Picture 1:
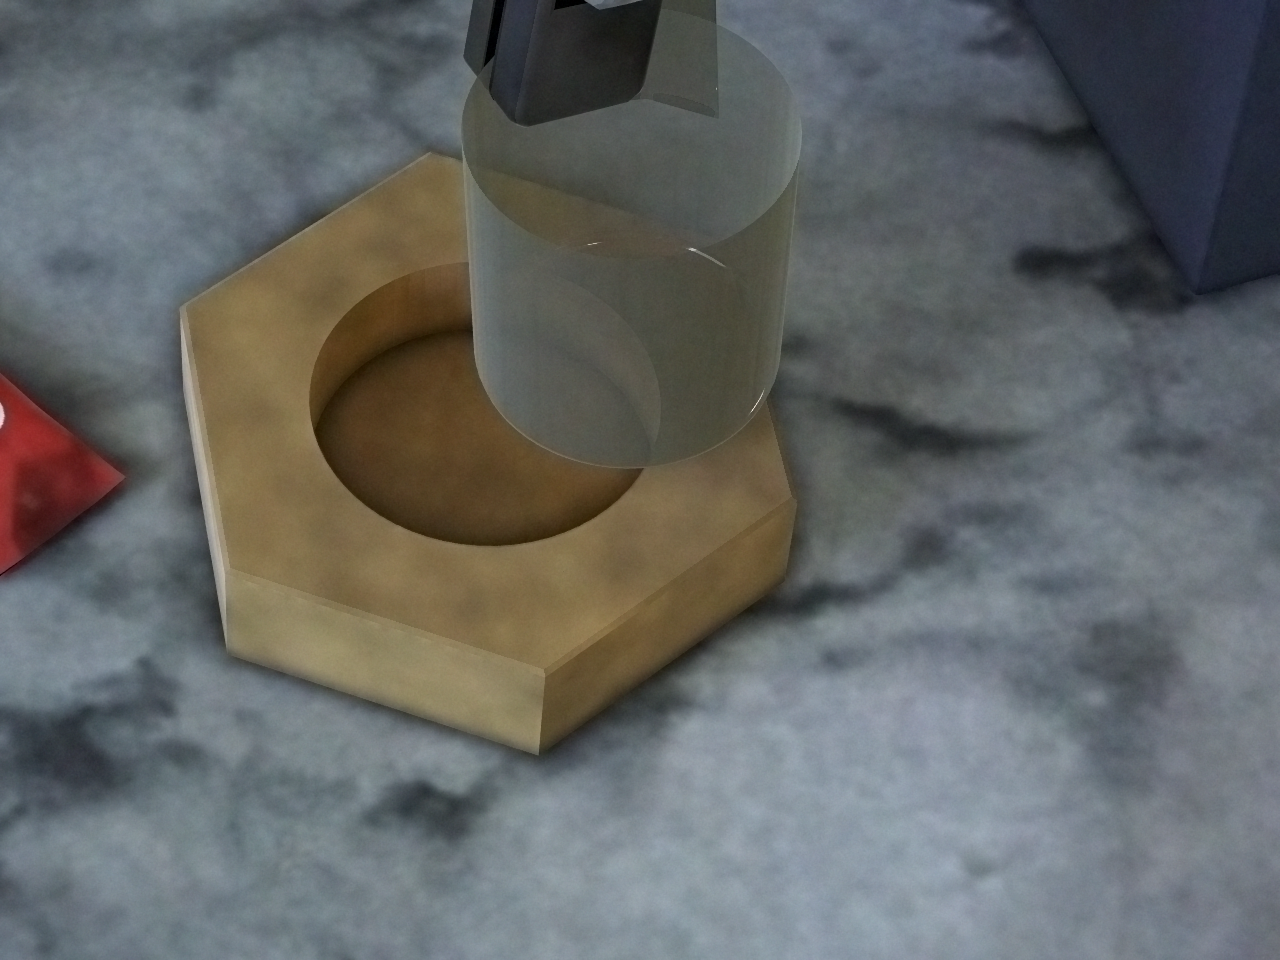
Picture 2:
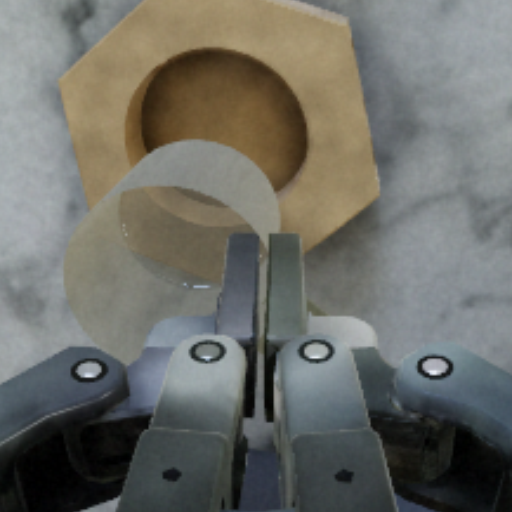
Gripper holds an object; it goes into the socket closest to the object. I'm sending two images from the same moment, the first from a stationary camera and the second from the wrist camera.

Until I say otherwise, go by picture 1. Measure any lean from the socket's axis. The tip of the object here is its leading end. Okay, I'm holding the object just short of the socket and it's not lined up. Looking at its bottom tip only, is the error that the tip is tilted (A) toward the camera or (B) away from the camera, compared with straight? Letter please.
A
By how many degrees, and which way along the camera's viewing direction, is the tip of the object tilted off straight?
2° toward the camera
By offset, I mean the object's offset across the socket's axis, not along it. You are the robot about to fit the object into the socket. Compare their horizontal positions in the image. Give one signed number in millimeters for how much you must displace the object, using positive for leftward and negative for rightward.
+19.6 mm
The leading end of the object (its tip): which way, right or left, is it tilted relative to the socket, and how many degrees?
Right, 3°
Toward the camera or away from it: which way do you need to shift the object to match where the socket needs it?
Toward
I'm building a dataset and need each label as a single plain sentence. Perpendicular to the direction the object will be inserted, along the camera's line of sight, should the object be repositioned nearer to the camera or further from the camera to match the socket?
It should be repositioned nearer to the camera.
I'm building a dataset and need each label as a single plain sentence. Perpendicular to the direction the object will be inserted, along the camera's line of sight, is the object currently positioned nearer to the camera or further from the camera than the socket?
It is positioned further from the camera.
